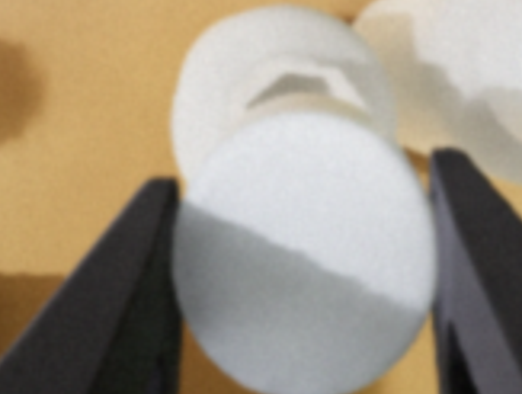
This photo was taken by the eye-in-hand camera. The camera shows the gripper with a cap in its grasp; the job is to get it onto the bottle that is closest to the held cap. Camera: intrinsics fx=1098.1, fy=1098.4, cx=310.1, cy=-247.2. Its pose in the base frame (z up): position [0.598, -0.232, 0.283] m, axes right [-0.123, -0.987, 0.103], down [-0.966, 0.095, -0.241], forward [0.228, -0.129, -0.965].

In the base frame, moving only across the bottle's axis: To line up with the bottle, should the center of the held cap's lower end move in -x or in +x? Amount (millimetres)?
5.2 mm +x
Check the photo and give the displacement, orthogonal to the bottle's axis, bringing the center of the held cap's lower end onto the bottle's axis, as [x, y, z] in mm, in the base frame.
[5.2, -2.8, 0.0]
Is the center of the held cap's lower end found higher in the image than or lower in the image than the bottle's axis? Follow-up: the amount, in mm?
5.5 mm lower
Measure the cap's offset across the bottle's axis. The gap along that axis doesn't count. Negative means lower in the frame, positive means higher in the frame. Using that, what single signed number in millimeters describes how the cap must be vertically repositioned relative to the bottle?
+5.5 mm
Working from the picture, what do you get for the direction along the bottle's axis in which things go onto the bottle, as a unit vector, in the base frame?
[0.00, 0.00, -1.00]
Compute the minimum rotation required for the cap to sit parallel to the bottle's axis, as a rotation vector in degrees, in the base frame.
[6, 0, 0]
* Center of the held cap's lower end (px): (306, 211)
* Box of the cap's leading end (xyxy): [193, 93, 419, 335]
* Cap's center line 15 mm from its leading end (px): (306, 238)
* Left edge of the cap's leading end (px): (192, 211)
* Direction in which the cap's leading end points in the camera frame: [0.00, 0.24, 0.97]
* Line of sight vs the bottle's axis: 8°
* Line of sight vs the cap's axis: 9°
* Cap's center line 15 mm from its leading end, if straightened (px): (321, 236)
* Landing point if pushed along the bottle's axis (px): (287, 180)
